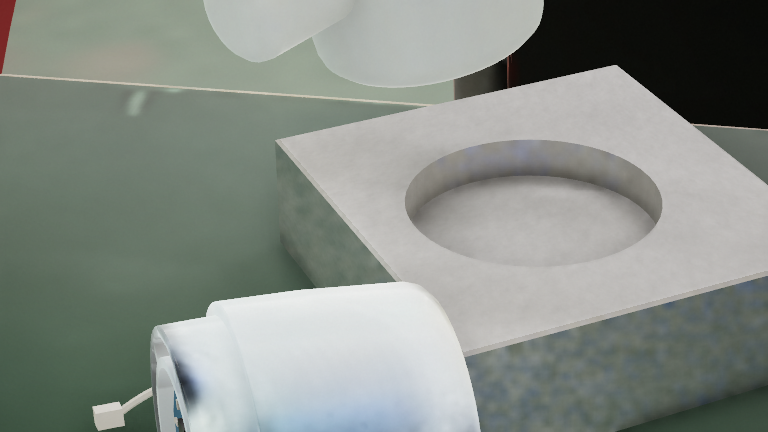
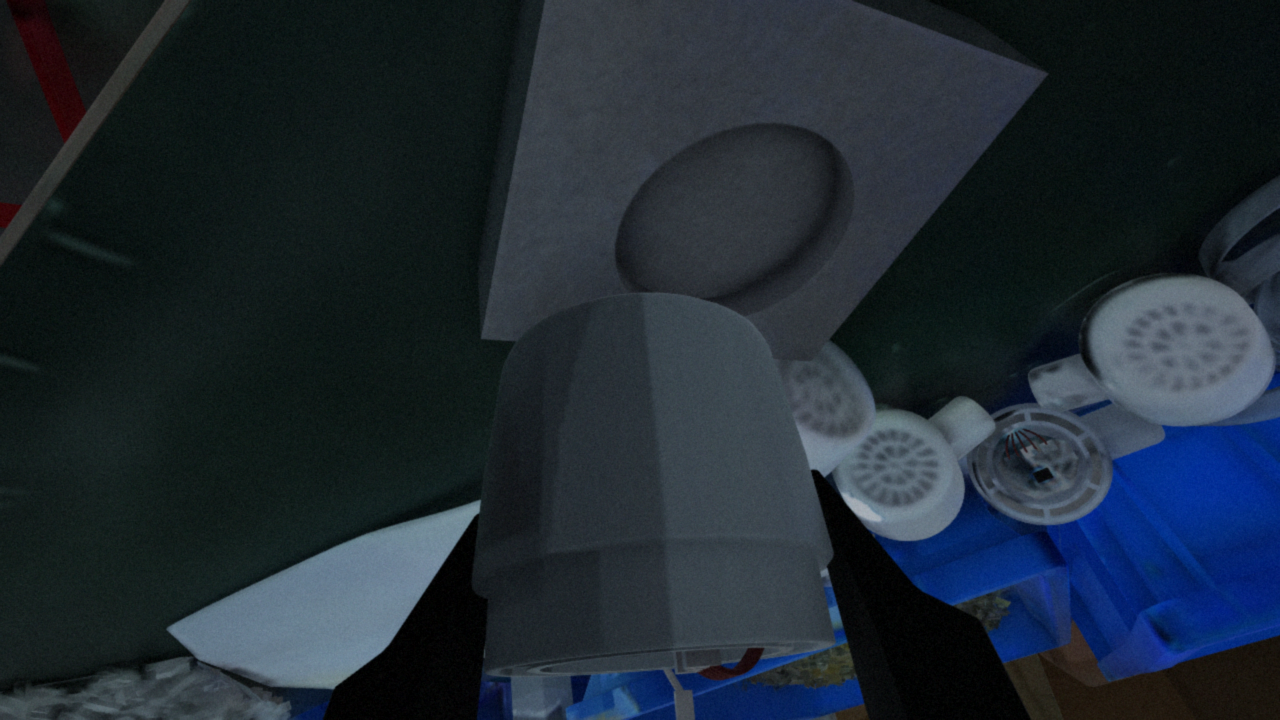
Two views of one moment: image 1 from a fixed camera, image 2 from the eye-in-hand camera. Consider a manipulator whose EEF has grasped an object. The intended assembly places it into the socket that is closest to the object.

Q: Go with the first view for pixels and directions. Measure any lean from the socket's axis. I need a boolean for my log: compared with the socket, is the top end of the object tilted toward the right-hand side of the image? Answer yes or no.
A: no
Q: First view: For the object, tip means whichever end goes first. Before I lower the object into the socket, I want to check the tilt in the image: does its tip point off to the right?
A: Yes
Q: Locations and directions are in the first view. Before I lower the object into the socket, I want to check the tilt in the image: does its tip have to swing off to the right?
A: No
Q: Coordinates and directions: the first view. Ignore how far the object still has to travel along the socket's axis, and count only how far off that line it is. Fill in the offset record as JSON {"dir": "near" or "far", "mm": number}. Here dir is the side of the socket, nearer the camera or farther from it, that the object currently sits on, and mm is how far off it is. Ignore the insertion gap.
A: {"dir": "far", "mm": 20.5}
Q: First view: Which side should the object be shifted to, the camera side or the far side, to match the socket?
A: The camera side, 20.5 mm.
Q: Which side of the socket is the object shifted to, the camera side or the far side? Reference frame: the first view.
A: The far side, 20.5 mm.
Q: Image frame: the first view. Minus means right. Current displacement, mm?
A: 23.8 mm
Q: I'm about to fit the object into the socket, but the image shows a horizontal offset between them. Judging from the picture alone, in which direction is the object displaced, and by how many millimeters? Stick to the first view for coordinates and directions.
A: Left, 23.8 mm.
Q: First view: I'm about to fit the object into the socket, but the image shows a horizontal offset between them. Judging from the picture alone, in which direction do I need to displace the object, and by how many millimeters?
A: Right, 23.8 mm.
